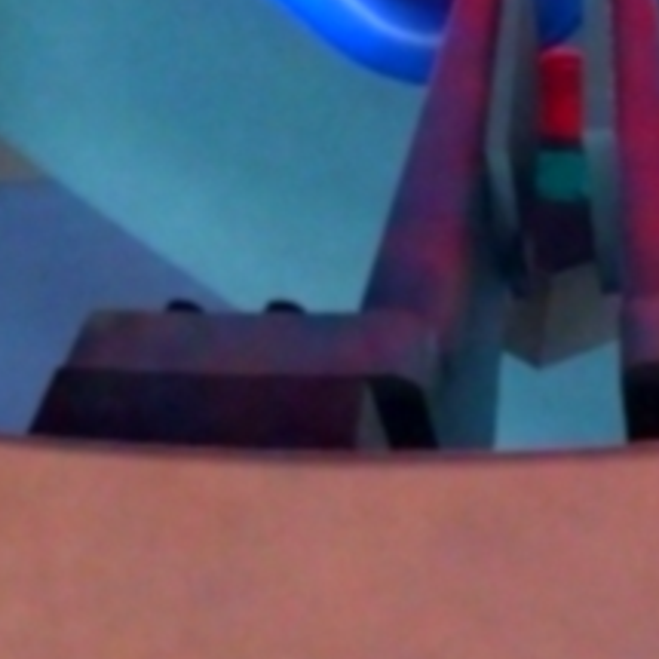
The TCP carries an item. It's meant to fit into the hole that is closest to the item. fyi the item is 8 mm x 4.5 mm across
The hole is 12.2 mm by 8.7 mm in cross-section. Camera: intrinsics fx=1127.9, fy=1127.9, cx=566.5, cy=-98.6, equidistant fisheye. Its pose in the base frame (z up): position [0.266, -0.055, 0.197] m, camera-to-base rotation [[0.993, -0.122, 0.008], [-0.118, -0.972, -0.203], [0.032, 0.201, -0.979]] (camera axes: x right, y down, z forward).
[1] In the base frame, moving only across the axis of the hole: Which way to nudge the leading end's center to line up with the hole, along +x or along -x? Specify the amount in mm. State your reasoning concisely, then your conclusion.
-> Move right ≈ -0.4 mm, along [0.97, -0.24, 0.08]
Move to the far side ≈ -0.3 mm, along [0.15, 0.26, -0.95]
x: -0.4 × 0.97 + -0.3 × 0.15 = -0.4 mm
=> -x, 0.4 mm
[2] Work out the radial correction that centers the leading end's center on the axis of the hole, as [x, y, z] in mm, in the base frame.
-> [-0.4, 0.0, 0.2]
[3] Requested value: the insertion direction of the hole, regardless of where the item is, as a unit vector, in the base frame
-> [-0.21, -0.93, -0.29]
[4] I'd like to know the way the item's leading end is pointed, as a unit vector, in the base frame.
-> [-0.21, -0.97, -0.13]
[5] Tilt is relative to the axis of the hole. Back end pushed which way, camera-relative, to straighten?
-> Toward the camera.
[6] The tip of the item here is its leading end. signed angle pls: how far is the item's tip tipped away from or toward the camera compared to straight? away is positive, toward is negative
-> -9°
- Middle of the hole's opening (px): [554, 175]
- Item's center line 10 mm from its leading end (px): [570, 64]
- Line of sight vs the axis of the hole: 48°
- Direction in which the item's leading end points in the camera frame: [-0.10, 0.94, 0.32]
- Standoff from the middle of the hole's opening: 8.5 mm
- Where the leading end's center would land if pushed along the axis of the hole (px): [557, 174]
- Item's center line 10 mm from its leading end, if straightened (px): [571, 71]
